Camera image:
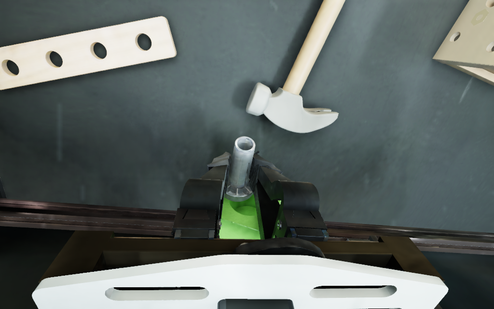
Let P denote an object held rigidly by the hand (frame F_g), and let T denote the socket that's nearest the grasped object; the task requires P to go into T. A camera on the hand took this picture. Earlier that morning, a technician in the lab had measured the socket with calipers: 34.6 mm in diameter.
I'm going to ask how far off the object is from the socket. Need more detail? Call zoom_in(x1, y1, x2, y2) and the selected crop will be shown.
zoom_in(130, 90, 290, 250)
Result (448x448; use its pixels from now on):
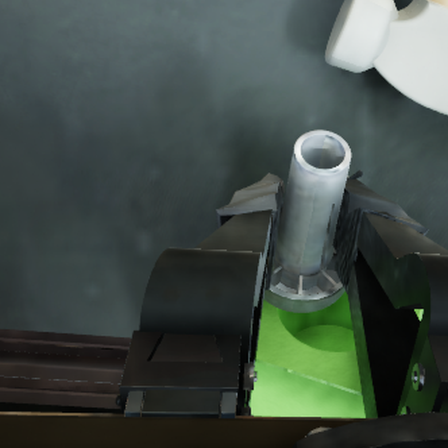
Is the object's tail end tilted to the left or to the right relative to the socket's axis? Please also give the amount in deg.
Right, 5°
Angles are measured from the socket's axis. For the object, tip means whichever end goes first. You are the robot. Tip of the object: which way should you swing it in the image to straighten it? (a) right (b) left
a
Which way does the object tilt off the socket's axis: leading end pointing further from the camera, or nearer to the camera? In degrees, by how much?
Further, 12°
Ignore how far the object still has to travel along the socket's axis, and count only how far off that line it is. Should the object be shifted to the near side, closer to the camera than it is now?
Yes
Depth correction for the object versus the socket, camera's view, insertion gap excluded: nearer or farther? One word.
nearer
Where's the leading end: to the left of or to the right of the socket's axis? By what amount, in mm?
Left, 11.5 mm
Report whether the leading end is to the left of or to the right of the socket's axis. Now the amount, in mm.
Left, 11.5 mm
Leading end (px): (299, 267)
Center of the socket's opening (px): (335, 302)
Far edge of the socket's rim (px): (336, 259)
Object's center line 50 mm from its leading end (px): (319, 165)
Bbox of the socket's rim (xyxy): [276, 259, 393, 351]
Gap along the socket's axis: 3.4 mm
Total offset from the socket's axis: 15.3 mm
